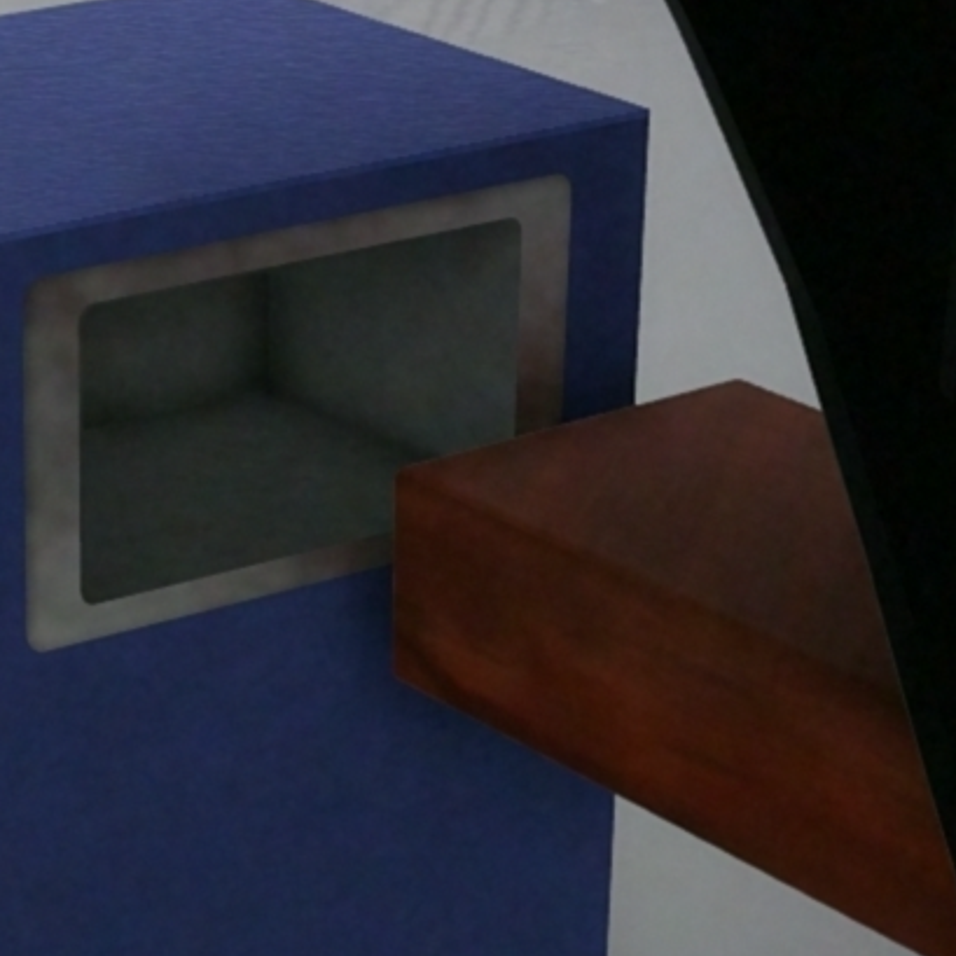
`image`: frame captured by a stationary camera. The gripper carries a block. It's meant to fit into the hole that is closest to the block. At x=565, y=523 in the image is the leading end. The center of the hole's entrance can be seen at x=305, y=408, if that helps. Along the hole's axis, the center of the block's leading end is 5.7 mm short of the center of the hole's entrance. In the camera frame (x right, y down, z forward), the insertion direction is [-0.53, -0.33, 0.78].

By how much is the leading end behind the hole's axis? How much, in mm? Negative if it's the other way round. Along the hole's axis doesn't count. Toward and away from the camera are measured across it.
+19.4
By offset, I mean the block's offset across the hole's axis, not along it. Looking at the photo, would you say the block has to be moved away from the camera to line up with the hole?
No
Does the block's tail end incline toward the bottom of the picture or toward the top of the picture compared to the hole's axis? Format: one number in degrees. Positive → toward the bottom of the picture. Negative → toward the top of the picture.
0
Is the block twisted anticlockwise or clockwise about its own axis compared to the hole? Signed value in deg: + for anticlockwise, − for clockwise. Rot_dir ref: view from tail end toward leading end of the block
+1
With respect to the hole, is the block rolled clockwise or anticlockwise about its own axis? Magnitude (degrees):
anticlockwise, 1 degree
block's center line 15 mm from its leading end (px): x=720, y=594
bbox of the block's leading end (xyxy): [386, 372, 739, 679]
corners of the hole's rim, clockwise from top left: x=78, y=306, x=522, y=214, x=511, y=501, x=80, y=608
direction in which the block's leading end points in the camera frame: [-0.53, -0.33, 0.78]
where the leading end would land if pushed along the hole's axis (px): x=510, y=498
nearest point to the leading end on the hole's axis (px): x=359, y=433
